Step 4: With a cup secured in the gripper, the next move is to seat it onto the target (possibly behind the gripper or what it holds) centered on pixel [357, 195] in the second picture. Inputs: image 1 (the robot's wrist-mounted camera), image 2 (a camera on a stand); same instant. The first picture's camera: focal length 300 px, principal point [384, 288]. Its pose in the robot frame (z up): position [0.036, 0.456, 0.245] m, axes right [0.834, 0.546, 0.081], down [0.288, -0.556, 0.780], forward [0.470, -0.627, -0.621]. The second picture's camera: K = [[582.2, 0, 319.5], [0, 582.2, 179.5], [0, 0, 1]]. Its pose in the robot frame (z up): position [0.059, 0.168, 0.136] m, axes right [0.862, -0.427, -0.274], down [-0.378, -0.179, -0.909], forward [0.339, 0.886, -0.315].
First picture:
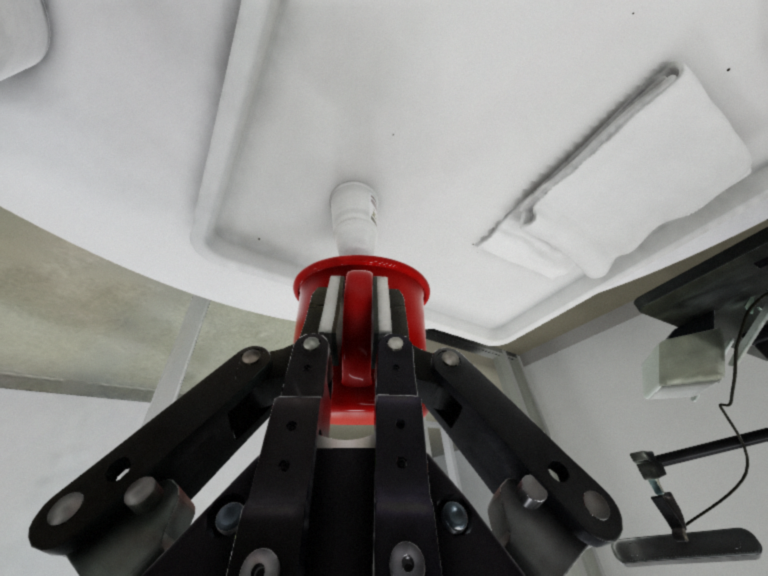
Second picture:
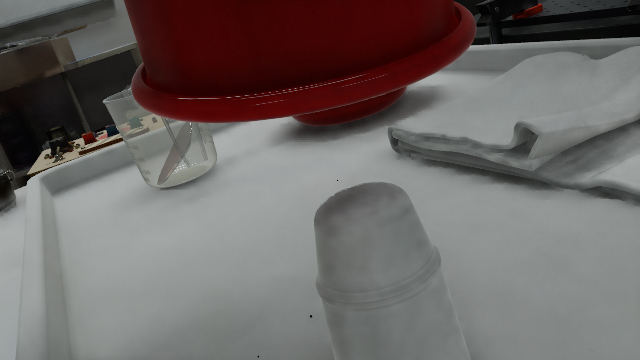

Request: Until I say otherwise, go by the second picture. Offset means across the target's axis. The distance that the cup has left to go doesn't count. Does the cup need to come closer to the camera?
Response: Yes.

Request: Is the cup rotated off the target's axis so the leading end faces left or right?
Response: Left

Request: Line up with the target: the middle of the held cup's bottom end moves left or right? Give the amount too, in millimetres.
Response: 3.9 mm right

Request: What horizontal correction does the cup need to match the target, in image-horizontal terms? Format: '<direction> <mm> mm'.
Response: right 3.9 mm

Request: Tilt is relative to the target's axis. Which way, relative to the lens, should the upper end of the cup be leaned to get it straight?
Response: Away from the lens

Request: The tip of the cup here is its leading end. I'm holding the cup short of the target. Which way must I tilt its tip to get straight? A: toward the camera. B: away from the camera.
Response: A
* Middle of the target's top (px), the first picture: [356, 256]
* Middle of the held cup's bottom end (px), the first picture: [362, 291]
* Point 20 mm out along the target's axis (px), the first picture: [357, 275]
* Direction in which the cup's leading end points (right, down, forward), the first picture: [0.00, -0.87, 0.49]
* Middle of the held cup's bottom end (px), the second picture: [303, 57]
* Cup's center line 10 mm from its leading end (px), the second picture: [296, 21]
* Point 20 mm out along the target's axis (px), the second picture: [338, 129]
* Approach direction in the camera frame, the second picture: [0.27, 0.91, 0.32]
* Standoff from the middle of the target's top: 40.5 mm
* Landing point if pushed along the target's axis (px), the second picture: [342, 191]
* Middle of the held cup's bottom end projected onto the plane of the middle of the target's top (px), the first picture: [360, 250]
